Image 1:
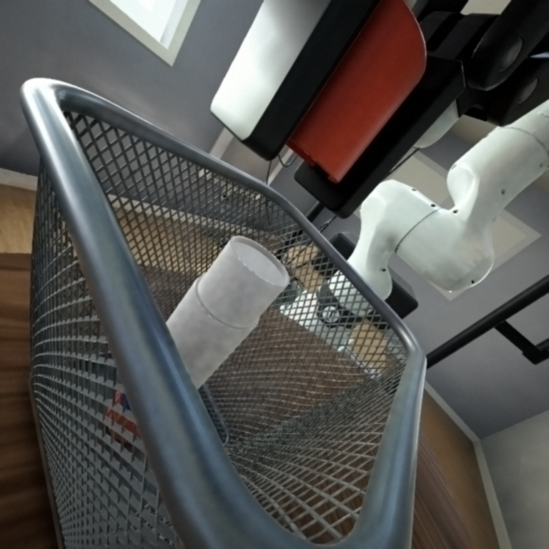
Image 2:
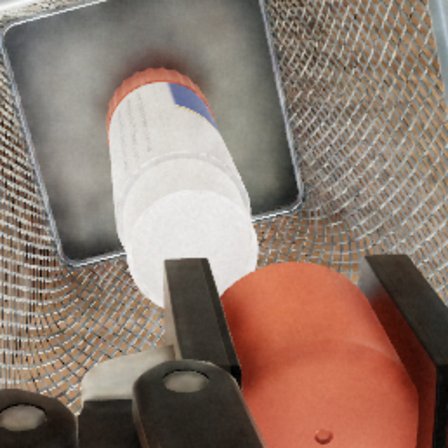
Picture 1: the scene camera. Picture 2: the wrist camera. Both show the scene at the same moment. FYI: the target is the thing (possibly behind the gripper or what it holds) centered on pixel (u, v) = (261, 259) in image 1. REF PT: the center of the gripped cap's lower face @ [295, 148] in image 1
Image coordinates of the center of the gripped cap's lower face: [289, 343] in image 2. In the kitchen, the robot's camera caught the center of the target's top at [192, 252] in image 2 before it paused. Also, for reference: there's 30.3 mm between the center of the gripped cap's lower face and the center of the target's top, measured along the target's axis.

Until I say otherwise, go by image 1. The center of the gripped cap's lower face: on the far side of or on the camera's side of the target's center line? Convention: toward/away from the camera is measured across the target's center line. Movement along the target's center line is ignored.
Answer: Camera's side

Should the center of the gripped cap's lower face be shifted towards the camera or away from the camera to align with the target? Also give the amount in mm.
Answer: Away, 5.2 mm

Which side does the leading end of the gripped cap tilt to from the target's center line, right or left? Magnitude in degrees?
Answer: Right, 1°
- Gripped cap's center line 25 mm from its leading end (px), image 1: [371, 39]
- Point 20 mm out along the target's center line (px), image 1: [302, 208]
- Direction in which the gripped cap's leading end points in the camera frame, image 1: [-0.60, 0.72, 0.35]
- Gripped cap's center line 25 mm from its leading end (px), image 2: [322, 433]
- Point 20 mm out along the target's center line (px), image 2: [204, 297]
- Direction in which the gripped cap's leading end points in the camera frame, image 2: [-0.04, -0.31, 0.95]
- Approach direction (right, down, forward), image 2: [-0.04, -0.28, 0.96]
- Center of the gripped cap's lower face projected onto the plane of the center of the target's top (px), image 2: [258, 268]
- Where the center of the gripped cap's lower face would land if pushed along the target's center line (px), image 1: [228, 242]
